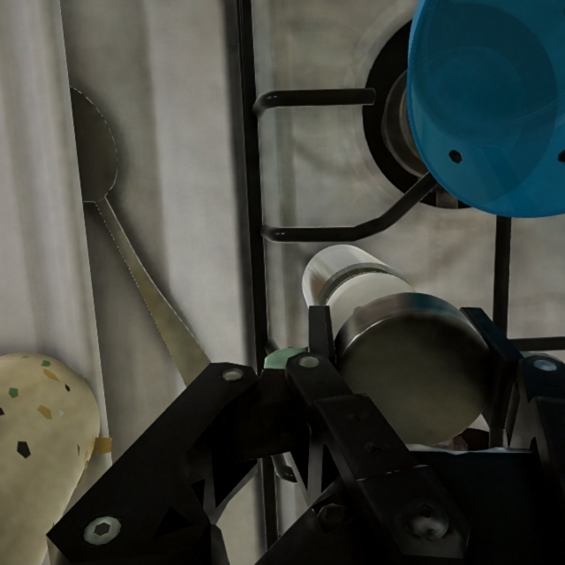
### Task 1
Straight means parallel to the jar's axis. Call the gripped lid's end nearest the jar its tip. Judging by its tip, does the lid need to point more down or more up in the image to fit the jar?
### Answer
down
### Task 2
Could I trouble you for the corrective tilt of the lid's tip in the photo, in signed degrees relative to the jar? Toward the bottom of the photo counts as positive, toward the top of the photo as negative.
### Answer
+10°
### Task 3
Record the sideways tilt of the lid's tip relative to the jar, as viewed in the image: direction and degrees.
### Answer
Right, 2°
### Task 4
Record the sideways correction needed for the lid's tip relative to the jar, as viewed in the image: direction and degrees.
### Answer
Left, 2°
